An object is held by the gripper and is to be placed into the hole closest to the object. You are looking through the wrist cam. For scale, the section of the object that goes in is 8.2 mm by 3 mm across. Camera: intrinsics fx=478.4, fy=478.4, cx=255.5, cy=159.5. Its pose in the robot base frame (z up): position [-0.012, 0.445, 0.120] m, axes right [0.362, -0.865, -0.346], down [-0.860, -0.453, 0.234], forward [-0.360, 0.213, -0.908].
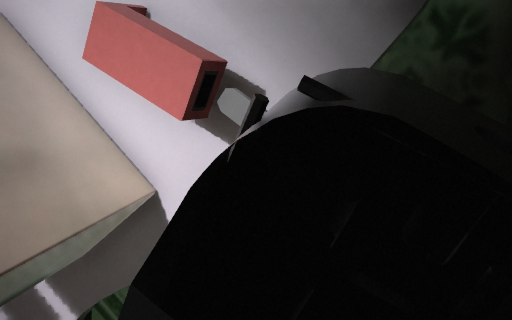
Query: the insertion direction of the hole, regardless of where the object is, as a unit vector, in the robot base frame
[0.00, 0.98, -0.20]

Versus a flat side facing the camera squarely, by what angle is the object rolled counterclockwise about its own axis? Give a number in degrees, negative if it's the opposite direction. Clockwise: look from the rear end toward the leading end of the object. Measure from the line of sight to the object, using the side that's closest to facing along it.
18

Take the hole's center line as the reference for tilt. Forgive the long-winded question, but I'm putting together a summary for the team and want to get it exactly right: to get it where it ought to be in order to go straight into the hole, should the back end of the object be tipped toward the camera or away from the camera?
Toward

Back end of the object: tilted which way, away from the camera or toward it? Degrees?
Away from the camera, 4°

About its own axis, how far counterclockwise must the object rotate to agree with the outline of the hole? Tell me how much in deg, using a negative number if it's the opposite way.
4

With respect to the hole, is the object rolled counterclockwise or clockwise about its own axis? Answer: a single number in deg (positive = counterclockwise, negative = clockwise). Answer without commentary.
-4

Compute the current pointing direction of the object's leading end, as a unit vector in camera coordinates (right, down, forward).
[-0.75, -0.59, 0.31]

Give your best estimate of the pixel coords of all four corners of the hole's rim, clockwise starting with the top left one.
(205,74), (216,74), (204,107), (193,107)

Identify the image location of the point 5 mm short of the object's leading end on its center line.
(234,104)

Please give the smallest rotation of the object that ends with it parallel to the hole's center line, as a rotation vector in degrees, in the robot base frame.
[-2, 1, 7]

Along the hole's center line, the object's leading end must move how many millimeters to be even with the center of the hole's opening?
5.9 mm

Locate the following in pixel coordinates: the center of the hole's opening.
(205,91)

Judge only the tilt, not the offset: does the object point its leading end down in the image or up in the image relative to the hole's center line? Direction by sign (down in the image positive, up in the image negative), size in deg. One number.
-6

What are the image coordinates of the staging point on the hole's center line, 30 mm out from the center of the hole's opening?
(284,137)

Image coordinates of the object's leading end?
(222,95)

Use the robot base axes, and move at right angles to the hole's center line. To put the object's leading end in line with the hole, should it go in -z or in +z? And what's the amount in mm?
+z, 0.5 mm

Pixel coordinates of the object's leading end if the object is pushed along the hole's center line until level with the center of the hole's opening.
(207,86)
